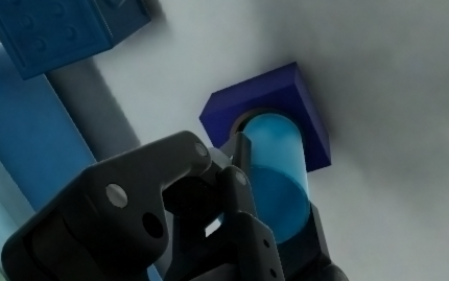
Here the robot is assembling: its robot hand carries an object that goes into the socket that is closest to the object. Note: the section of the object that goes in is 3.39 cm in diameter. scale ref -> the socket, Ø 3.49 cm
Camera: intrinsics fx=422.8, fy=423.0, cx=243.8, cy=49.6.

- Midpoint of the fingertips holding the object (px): x=263, y=180

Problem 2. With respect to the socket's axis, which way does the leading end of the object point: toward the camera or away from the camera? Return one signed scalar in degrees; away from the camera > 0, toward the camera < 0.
-2

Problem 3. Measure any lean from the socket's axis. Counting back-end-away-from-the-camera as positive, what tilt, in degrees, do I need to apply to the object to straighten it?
-2 degrees
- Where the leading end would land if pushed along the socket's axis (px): x=272, y=137
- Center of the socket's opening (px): x=266, y=142
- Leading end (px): x=272, y=138

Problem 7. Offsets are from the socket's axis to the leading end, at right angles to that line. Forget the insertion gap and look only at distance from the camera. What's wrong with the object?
Too close to the camera.

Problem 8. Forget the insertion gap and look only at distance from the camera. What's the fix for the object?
Move it away from the camera.
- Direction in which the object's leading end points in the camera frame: [0.15, -0.33, 0.93]
